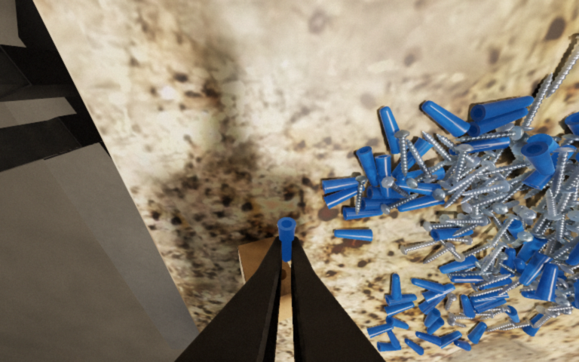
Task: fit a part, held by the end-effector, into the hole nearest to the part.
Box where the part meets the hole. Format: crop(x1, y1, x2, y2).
crop(220, 200, 360, 340)
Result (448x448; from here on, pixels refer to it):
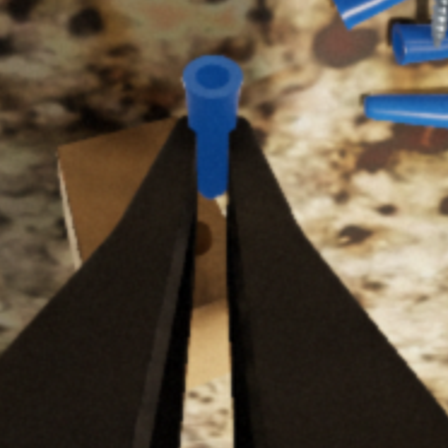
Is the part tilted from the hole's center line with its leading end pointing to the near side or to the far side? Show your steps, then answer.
If it were straight, the part would be seen about 41° from end-on
It's seen about 36° from end-on
Its rear end leans 41 - 36 = 5° to the near side, so its leading end points to the far side
Final answer: Far side
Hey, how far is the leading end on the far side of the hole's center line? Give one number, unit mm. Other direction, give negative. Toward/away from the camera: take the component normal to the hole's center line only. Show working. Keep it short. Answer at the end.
Leading end at [212, 189], hole at [192, 238]
Gap along the axis ≈ 22.3 mm
Pushed straight in, it lands at [209, 269]
Its miss has a component of 31.0 px to the near side
Scale that way ≈ 4.53 px/mm
Offset = 31.0 / 4.53 = 6.8 mm
Final answer: -6.8
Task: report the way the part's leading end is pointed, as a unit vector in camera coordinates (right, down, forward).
[-0.01, 0.84, 0.54]
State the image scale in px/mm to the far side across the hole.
4.3
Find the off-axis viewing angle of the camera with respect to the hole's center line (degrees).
37°
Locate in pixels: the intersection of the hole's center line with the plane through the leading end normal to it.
[193, 159]
